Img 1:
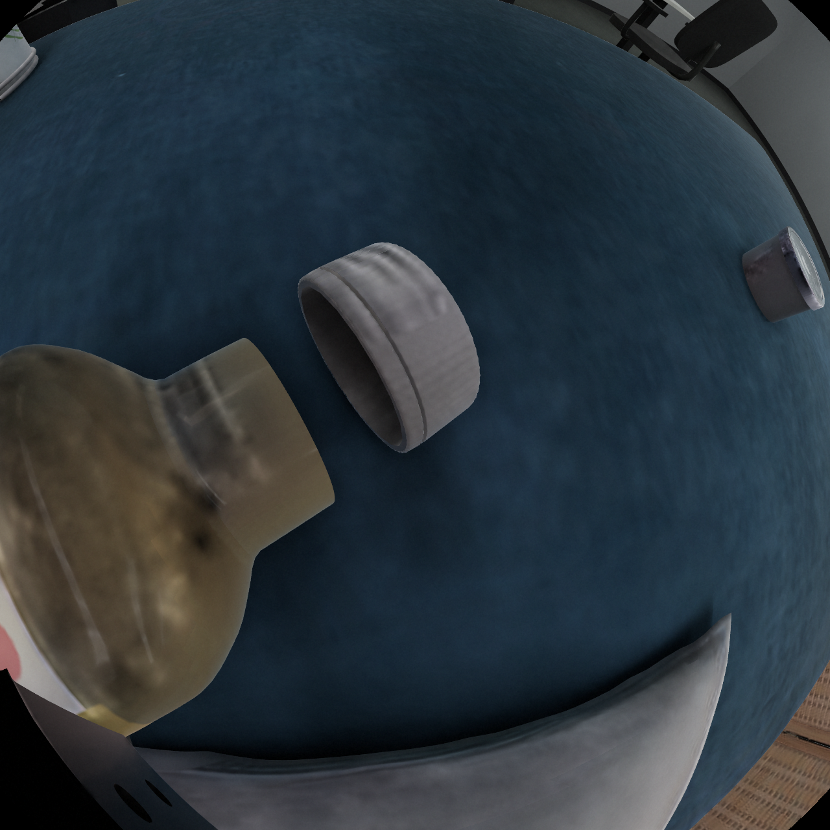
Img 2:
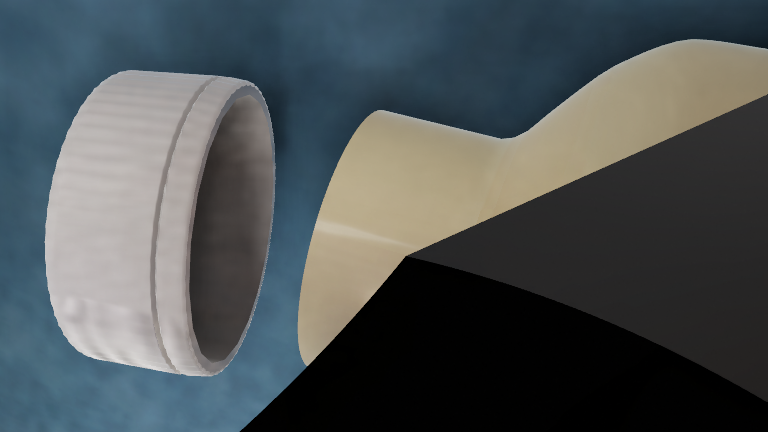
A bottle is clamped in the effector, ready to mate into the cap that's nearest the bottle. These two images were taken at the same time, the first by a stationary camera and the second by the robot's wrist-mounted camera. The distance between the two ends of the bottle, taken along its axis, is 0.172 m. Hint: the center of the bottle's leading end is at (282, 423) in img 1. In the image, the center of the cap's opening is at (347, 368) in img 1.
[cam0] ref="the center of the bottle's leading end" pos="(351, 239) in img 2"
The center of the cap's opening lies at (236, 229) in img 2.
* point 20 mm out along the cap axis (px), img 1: (261, 423)
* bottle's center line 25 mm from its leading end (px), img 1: (168, 491)
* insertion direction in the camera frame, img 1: [0.79, -0.54, 0.29]
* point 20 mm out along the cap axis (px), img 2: (380, 246)
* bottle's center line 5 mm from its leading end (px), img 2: (387, 249)
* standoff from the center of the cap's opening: 16.6 mm
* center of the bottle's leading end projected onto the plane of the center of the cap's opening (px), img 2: (230, 224)
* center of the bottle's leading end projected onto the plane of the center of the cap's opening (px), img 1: (355, 377)

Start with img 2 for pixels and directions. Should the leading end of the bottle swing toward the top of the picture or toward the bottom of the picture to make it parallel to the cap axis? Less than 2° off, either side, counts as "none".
down

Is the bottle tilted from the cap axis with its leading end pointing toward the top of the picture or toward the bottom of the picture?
up

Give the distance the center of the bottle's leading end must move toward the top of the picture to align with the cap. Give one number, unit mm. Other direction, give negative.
-0.5

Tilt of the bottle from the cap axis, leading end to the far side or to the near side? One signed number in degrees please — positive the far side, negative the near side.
6.2

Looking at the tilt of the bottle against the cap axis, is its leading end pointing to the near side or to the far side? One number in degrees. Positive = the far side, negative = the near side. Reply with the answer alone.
6.2

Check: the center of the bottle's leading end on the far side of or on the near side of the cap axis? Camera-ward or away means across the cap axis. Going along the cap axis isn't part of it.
near side

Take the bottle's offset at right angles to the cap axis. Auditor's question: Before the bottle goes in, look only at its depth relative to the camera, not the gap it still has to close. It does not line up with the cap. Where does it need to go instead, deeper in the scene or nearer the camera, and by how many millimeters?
Deeper in the scene, 3.4 mm

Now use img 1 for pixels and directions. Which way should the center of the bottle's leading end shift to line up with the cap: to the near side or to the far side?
far side

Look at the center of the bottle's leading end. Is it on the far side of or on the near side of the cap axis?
near side
